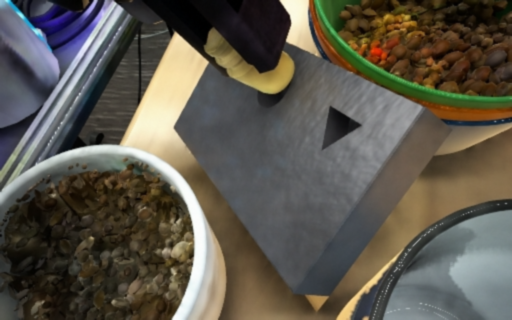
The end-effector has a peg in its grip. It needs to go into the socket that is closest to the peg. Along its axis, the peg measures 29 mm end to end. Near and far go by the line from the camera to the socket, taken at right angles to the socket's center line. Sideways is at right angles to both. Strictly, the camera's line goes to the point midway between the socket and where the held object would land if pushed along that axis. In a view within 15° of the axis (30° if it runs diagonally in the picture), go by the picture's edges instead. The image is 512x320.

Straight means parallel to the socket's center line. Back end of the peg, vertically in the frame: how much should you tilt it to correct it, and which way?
2°, up
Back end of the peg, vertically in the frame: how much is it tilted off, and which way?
2°, down
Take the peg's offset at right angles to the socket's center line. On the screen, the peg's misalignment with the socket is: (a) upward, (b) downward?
(a) upward
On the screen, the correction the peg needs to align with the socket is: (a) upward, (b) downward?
(b) downward
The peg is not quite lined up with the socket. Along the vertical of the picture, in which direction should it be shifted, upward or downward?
Downward
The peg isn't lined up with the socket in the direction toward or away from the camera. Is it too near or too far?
Too near
